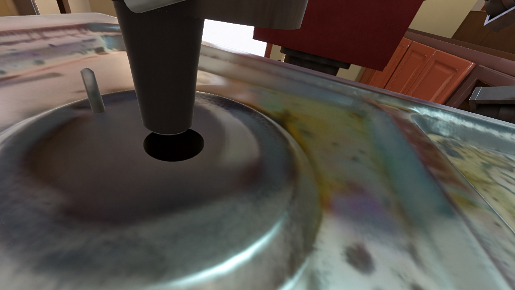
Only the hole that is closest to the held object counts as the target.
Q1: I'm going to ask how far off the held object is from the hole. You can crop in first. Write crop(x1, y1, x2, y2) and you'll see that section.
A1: crop(80, 0, 340, 260)
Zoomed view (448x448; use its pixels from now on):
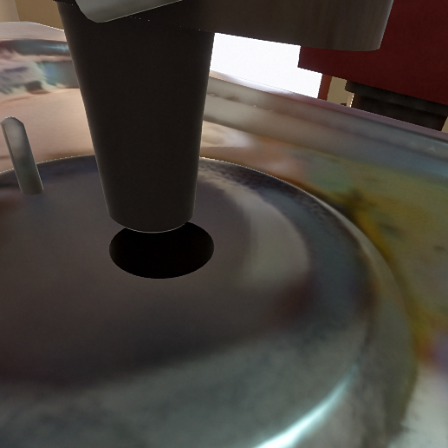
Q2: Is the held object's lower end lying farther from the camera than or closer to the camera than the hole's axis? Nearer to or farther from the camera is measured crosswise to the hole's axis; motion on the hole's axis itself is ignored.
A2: Closer
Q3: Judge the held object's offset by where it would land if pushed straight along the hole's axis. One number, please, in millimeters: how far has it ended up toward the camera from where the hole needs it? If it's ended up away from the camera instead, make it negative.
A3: +5.1 mm
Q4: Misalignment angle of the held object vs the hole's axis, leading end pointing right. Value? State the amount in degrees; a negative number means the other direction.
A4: -1
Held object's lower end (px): [152, 212]
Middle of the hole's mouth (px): [164, 245]
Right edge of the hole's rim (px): [213, 243]
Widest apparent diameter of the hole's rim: 106 px
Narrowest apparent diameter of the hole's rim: 60 px
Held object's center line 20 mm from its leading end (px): [147, 102]
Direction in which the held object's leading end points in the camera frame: [-0.21, 0.78, 0.58]
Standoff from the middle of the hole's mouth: 12.0 mm
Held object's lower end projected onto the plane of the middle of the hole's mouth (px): [156, 261]
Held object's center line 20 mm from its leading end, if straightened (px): [145, 102]
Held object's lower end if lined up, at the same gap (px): [161, 198]
